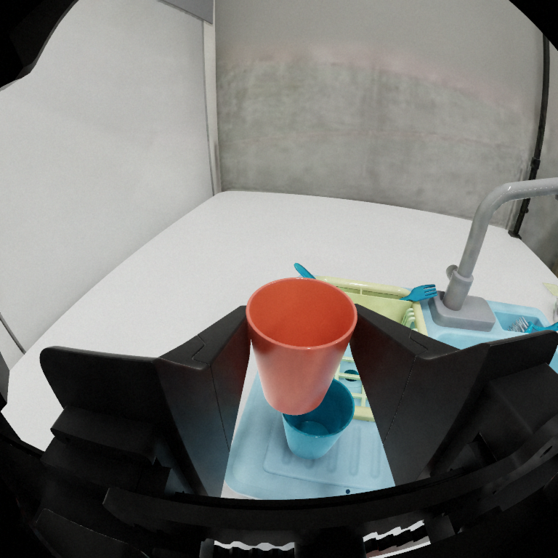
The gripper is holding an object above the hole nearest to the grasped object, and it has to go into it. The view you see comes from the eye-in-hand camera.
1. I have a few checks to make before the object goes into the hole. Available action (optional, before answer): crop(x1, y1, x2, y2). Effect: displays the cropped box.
crop(140, 230, 380, 470)
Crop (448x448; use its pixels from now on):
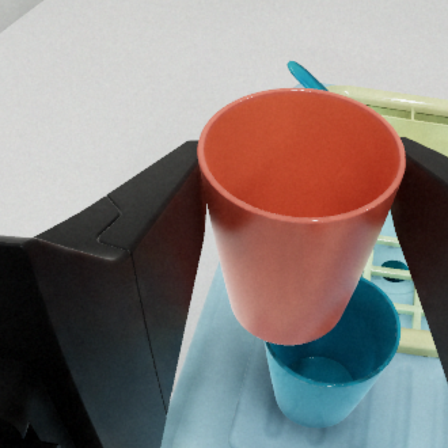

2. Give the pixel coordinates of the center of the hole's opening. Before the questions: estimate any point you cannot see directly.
(332, 324)

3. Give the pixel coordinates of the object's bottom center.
(287, 296)

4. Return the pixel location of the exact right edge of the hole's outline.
(397, 330)

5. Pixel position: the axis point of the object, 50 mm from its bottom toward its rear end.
(301, 156)

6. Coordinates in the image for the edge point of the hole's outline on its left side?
(267, 315)

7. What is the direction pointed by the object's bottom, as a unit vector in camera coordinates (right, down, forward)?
[-0.02, 0.84, 0.55]

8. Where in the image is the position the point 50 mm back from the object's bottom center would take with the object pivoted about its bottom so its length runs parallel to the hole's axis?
(297, 157)

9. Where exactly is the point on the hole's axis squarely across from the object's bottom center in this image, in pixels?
(338, 295)

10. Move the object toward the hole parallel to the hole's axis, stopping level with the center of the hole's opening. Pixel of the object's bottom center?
(285, 325)

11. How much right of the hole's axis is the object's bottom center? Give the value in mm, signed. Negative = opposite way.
-13.5

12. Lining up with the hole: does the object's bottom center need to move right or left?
Right
